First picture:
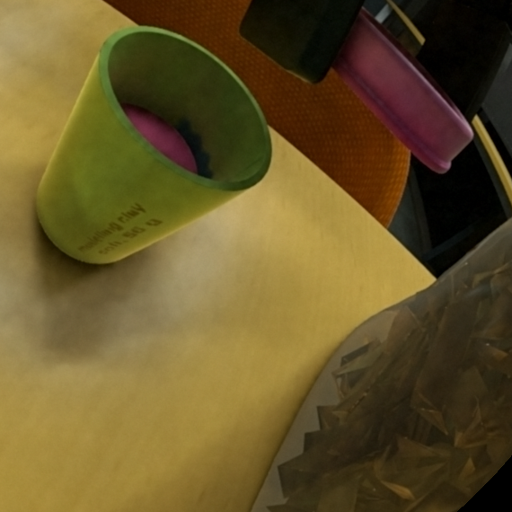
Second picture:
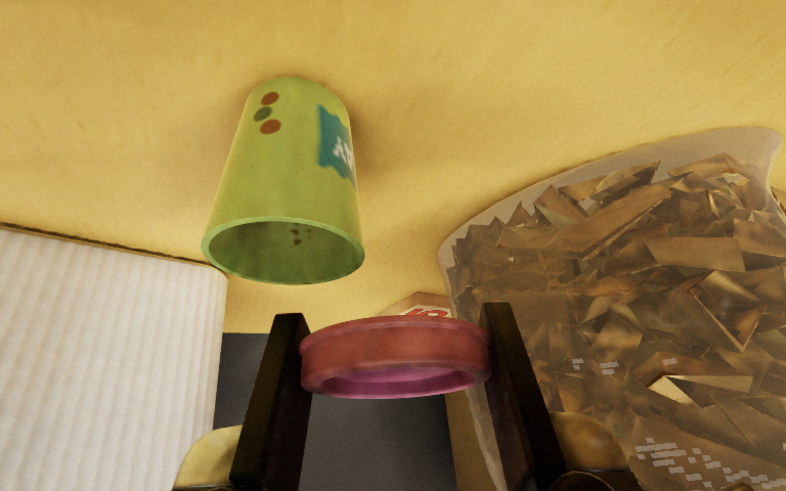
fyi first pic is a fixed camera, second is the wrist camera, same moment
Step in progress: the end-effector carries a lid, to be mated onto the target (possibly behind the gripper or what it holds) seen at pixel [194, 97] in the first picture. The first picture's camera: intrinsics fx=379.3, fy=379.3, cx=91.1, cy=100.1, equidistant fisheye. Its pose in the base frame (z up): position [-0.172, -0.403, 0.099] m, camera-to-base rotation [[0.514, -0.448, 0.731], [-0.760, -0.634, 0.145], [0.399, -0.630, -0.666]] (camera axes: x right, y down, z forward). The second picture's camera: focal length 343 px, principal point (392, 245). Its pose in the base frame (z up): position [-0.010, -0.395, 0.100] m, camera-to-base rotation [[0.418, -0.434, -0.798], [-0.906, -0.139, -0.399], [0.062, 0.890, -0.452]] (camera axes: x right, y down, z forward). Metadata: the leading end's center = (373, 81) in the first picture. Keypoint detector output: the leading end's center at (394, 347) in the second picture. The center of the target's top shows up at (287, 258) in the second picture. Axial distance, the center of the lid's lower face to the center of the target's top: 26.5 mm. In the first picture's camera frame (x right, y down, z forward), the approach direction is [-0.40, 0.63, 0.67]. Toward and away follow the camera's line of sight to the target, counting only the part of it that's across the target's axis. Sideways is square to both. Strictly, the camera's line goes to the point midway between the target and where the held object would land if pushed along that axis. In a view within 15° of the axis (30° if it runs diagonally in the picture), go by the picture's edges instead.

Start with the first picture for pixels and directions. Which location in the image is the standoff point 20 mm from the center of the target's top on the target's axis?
(253, 28)
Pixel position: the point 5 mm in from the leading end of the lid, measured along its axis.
(388, 64)
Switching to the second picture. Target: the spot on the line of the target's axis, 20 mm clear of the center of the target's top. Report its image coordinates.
(281, 326)
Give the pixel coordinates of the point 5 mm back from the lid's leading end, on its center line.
(395, 366)
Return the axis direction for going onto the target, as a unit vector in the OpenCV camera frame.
[-0.06, -0.89, 0.45]
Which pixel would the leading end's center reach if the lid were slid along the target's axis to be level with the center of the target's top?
(389, 256)
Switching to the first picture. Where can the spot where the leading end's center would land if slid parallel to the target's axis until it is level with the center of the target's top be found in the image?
(292, 153)
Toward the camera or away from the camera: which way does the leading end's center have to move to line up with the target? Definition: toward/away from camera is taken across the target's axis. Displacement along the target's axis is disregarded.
Toward
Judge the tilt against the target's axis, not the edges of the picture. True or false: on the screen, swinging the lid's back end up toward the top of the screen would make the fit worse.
True
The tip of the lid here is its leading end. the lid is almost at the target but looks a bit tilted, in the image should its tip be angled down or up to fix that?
its tip should be angled up.
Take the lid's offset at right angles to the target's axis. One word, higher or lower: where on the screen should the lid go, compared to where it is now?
higher
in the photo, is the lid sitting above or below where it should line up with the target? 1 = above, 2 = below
2
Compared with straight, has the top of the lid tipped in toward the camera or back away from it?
It has tipped 3 degrees back away from the camera.
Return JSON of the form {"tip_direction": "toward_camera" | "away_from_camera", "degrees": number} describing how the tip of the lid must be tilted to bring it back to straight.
{"tip_direction": "away_from_camera", "degrees": 3}
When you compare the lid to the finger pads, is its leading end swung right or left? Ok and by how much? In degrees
Left, 1°
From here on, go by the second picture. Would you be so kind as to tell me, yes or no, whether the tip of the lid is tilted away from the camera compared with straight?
Yes
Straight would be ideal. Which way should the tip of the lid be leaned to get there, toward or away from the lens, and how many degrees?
Toward the lens, 5°
